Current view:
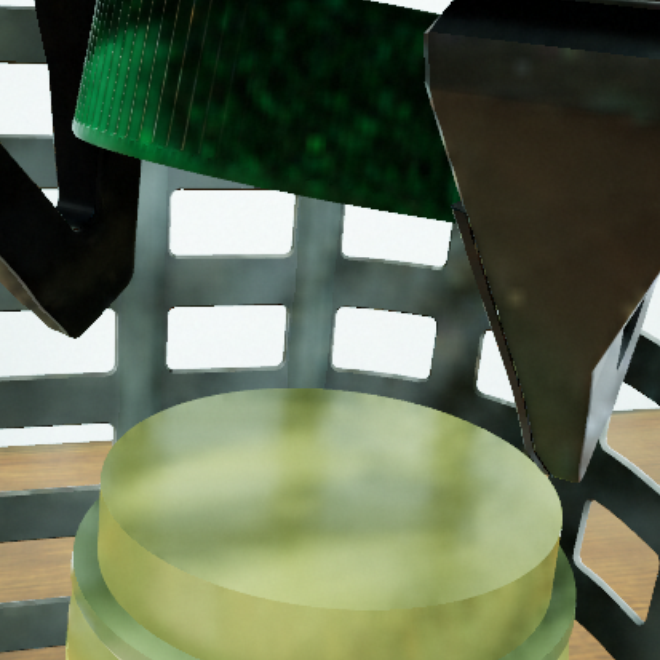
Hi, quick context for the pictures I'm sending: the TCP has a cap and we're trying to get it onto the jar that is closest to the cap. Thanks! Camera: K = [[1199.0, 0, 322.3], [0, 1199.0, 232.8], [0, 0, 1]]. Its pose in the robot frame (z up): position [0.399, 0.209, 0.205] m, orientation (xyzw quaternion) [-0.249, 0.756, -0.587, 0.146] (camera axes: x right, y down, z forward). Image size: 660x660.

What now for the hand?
Swing the cap's top 6° left and 9° towards the camera, pivoting on its leading end. Move the cap 1.8 mm right and 4.7 mm towards the camera. Then slide it straight on.
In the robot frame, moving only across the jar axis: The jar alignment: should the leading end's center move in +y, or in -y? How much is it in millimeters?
3.1 mm +y
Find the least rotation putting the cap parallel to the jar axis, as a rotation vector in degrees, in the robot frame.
[-11, 1, 0]
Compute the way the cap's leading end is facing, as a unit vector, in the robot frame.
[0.01, 0.19, -0.98]
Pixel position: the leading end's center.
(341, 179)
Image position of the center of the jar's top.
(332, 476)
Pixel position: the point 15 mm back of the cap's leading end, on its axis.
(364, 60)
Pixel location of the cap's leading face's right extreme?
(605, 229)
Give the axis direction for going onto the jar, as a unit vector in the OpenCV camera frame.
[-0.07, 0.96, 0.27]
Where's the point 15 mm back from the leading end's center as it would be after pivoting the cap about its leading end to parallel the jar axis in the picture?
(351, 60)
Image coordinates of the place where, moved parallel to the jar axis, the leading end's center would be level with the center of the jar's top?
(319, 459)
